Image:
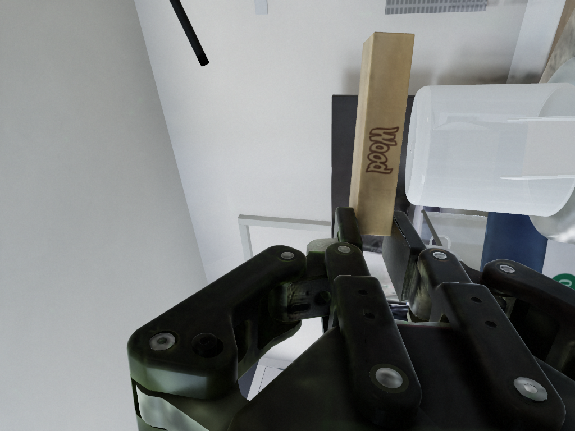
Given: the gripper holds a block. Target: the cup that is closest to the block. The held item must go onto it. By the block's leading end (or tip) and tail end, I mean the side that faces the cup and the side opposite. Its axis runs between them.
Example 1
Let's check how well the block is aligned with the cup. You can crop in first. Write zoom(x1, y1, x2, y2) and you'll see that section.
zoom(240, 0, 550, 310)
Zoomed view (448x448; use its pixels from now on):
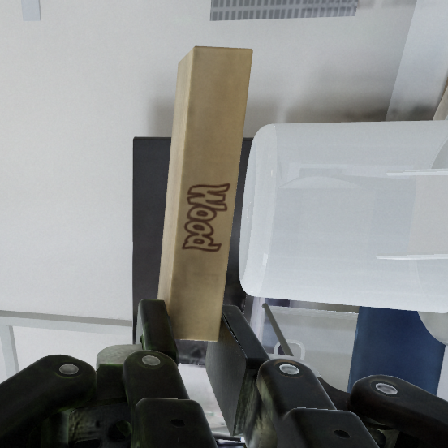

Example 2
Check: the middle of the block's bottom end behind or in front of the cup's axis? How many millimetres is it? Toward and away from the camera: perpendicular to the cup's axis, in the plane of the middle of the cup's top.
Can't tell exactly from this view: probably between 0.0 mm and 15.0 mm behind. I'd look again from closer, or from another side.

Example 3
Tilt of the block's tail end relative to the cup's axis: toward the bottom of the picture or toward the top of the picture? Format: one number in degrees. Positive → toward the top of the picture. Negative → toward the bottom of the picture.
1

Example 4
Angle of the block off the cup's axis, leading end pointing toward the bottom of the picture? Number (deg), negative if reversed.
1
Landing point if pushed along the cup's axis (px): (245, 202)
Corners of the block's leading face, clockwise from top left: (229, 64), (254, 48), (218, 342), (201, 318)
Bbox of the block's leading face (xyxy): [201, 48, 254, 342]
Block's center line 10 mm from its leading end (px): (188, 199)
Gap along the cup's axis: 5.8 mm
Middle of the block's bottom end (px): (224, 201)

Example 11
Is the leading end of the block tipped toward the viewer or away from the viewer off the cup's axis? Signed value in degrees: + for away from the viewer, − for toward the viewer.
11

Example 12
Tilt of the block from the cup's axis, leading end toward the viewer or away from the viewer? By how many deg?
11 degrees away
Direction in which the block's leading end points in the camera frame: [1.00, 0.05, -0.02]
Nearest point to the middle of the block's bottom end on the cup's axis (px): (224, 210)
